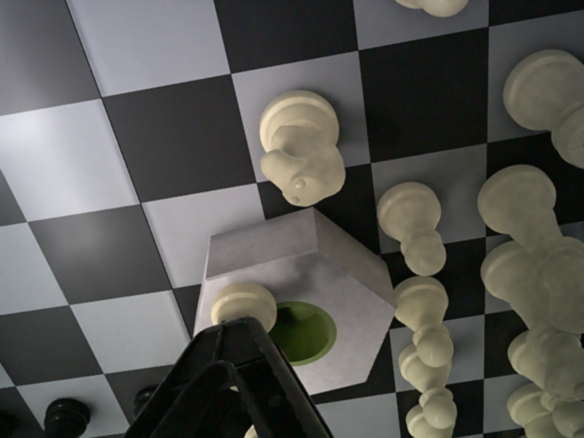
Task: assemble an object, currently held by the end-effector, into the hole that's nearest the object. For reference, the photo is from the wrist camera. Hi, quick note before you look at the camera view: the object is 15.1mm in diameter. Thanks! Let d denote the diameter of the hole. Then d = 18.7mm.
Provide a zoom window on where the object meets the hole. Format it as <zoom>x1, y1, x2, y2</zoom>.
<zoom>70, 168, 340, 438</zoom>
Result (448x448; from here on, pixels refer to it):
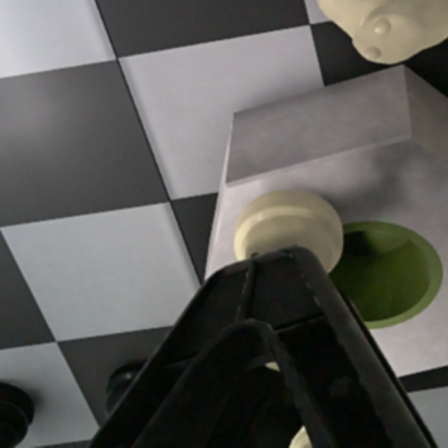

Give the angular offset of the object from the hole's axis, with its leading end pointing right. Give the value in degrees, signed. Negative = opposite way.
0

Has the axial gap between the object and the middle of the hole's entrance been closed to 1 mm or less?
Yes

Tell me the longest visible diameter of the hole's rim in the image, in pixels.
127 px

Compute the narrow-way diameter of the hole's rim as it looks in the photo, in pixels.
91 px

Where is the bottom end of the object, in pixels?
(289, 229)

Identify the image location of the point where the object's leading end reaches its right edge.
(342, 228)

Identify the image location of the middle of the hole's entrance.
(367, 277)

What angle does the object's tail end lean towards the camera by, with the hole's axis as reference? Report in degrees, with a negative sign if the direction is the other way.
0

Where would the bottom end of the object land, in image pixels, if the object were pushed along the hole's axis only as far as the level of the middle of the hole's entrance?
(289, 229)

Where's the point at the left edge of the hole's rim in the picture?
(304, 278)

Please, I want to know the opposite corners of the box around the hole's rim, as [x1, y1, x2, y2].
[304, 230, 431, 321]

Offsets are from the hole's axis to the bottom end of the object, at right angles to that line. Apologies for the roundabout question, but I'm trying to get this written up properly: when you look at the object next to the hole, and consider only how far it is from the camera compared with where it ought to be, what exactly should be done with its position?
Move it farther from the camera

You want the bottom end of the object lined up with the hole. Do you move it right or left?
Right

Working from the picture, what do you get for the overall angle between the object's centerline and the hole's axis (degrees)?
0 degrees
